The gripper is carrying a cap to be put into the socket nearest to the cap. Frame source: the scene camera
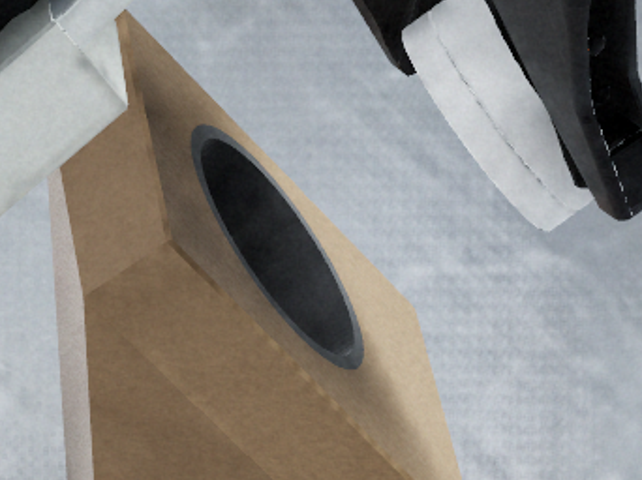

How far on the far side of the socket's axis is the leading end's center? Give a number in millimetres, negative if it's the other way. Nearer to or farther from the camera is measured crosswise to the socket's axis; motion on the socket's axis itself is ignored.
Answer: -20.2
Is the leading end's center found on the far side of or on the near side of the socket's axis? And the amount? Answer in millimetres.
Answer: 20.2 mm to the near side
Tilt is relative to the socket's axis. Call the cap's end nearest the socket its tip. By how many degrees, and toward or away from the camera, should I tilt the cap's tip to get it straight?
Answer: 5 degrees, away from the camera.
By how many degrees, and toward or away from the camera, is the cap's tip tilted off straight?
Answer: 5 degrees, toward the camera.
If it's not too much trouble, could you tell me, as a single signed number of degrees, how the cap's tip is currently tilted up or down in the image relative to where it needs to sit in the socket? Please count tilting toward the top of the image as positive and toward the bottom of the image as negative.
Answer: -2°
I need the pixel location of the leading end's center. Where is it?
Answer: (475, 131)
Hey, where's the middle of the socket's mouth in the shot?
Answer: (278, 246)
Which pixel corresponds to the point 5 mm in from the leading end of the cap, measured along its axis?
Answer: (507, 107)
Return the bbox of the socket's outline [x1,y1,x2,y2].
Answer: [200, 138, 354, 355]
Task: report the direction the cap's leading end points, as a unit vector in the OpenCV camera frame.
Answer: [-0.79, 0.57, 0.20]
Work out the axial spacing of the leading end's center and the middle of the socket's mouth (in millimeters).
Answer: 34.9
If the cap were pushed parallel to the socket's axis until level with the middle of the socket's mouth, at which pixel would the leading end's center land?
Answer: (250, 280)
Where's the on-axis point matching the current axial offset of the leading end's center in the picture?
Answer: (496, 101)
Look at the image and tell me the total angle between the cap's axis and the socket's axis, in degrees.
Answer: 5
